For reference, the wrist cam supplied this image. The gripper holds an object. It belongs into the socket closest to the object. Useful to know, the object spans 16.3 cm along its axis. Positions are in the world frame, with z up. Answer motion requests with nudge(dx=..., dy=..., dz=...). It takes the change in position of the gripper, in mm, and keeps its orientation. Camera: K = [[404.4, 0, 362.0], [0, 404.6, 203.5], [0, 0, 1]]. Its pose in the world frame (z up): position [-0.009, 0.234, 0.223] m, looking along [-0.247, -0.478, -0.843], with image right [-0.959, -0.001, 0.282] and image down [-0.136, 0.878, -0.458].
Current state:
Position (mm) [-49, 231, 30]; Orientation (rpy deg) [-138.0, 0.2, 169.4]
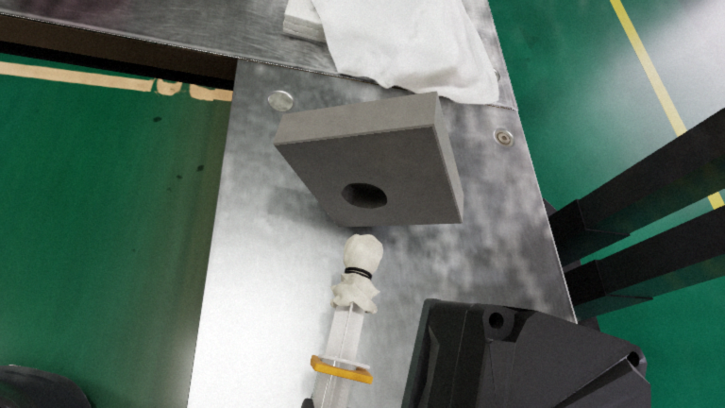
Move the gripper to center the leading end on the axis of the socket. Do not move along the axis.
nudge(dx=5, dy=-1, dz=-1)
